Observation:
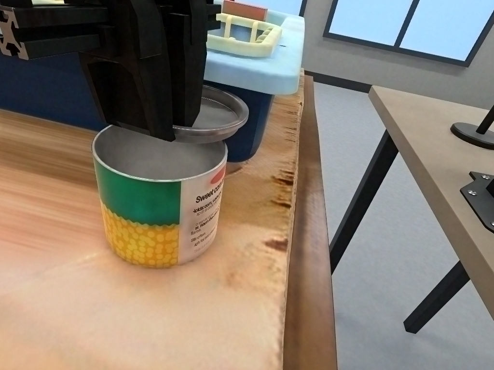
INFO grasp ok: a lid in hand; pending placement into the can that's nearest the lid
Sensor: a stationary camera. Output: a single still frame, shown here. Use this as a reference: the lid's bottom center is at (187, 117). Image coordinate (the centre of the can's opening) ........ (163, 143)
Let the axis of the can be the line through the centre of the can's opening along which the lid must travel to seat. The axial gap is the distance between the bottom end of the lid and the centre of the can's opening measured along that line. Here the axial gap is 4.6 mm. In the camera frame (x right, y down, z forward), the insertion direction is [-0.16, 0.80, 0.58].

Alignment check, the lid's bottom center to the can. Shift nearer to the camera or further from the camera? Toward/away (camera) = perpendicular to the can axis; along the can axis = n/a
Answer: nearer
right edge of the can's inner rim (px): (225, 146)
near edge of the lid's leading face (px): (188, 143)
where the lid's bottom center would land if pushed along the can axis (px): (187, 125)
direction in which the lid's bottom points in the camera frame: [-0.17, 0.79, 0.59]
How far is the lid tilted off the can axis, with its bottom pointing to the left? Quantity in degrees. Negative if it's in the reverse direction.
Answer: 0
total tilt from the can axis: 1 degree
